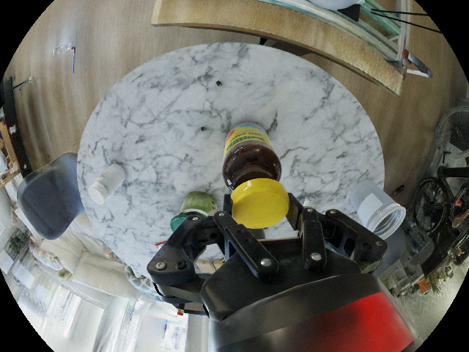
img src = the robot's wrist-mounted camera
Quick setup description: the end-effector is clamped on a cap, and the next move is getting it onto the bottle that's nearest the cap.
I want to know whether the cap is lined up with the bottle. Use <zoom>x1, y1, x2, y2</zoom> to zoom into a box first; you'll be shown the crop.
<zoom>180, 140, 300, 260</zoom>
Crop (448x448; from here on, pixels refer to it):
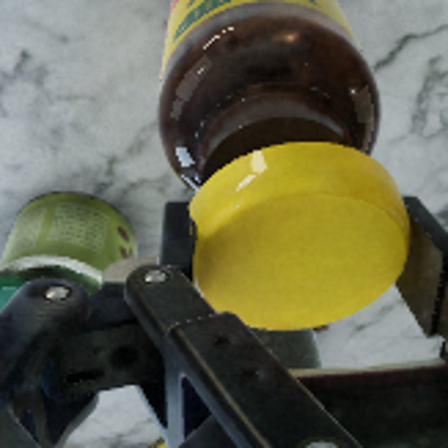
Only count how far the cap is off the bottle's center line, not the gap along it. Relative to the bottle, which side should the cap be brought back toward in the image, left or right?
Left
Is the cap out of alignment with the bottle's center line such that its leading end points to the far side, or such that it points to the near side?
near side
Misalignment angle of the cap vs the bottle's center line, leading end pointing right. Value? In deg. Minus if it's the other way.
-0.8
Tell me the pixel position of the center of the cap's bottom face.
[294, 225]
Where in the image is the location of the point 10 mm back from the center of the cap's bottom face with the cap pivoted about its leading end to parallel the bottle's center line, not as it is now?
[298, 251]
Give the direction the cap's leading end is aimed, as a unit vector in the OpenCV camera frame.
[-0.03, -0.62, 0.78]
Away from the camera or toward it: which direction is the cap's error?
Toward the camera.
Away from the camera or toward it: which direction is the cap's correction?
Away from the camera.
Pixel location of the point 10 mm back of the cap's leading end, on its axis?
[299, 255]
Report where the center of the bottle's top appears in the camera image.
[281, 187]
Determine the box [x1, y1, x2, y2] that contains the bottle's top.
[199, 116, 360, 248]
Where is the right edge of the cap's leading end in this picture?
[401, 205]
